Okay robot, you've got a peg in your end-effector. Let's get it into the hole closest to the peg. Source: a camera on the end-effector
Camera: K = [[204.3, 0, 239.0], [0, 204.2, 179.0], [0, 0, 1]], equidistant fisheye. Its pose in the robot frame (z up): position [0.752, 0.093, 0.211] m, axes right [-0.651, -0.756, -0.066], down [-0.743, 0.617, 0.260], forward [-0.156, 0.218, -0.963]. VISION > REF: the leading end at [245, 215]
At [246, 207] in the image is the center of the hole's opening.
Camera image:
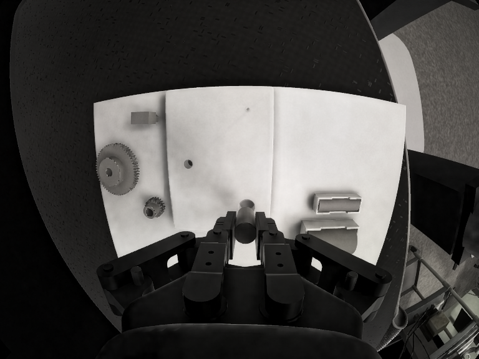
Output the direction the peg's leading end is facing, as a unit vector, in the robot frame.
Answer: [-0.11, 0.13, -0.99]

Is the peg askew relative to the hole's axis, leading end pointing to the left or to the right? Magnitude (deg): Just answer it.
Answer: 1° left

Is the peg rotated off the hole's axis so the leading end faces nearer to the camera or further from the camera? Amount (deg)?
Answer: 10° further

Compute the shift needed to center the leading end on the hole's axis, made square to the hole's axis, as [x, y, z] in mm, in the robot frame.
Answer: [-0.1, 0.1, 0.0]

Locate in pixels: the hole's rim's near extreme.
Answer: [247, 199]

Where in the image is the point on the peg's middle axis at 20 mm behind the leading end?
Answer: [245, 221]

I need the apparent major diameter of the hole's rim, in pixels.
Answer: 17

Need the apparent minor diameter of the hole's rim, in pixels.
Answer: 15

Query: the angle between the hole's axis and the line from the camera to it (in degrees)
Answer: 23

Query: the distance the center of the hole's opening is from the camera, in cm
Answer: 20.8 cm

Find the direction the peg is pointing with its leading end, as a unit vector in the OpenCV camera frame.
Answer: [0.04, -0.09, 0.99]

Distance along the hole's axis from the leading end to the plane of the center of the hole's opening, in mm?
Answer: Can't tell exactly at this size: about 10 to 32 mm. A closer look would settle it.

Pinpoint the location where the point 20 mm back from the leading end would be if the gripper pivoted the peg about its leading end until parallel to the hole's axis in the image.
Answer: [245, 225]

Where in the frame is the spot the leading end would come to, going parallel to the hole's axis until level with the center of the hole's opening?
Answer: [246, 207]
